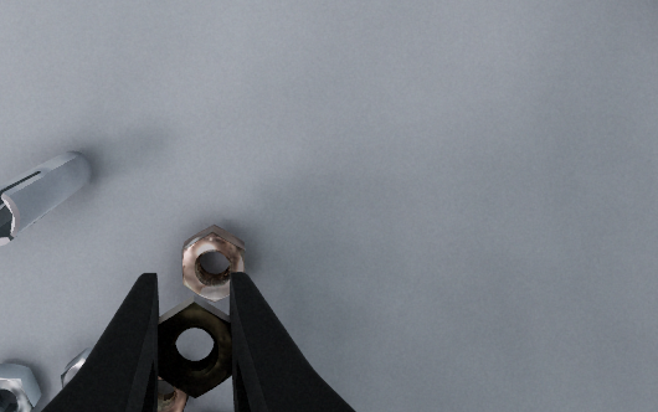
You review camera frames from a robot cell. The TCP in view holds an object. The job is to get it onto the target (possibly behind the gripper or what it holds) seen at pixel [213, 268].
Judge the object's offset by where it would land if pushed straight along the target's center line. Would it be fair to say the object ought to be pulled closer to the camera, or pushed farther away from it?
pulled
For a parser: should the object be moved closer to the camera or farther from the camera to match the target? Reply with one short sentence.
It should be moved closer to the camera.
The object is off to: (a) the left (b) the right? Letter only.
a
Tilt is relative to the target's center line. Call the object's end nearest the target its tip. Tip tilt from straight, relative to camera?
13° away from the camera.
